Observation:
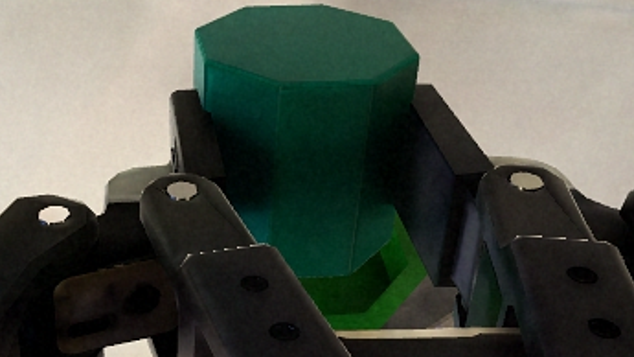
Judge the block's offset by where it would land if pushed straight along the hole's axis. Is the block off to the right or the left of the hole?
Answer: It's off to the left.
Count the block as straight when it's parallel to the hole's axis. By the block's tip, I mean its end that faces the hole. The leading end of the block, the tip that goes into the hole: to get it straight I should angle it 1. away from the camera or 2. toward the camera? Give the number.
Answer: 1
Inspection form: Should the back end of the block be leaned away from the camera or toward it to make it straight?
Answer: The back end should be leaned 11° toward the camera.
